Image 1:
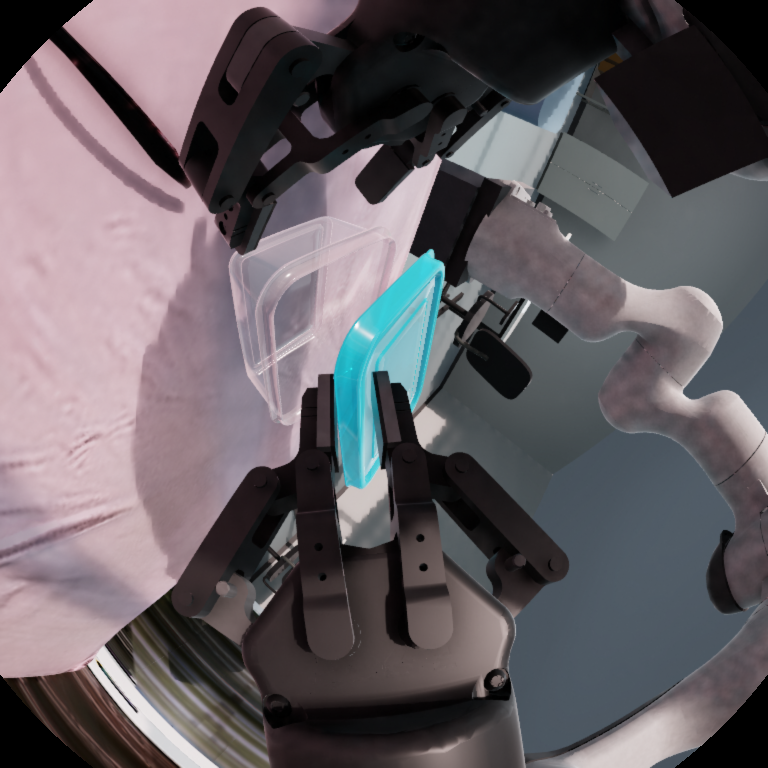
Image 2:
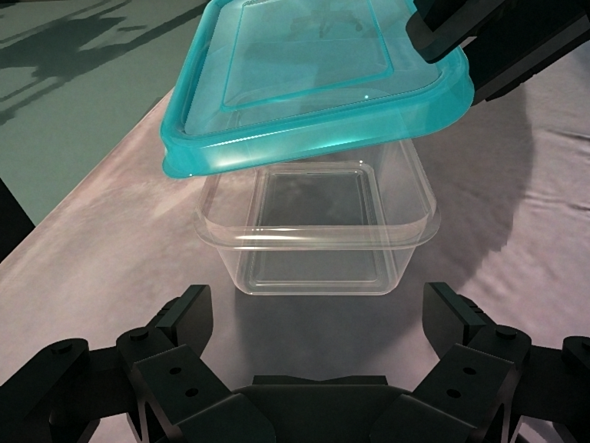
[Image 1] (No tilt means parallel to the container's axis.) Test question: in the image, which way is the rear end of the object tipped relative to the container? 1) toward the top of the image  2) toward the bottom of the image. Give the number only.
1
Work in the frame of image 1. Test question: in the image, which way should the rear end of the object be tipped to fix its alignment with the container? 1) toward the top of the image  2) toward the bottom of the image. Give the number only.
2
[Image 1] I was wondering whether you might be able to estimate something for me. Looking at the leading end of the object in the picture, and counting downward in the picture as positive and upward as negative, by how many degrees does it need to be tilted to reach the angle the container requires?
-14°
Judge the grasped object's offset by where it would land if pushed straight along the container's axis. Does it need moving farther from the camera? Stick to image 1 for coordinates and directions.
No.
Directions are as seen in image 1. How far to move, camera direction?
5.8 mm toward the camera.
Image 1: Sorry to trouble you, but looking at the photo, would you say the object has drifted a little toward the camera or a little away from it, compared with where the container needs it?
away
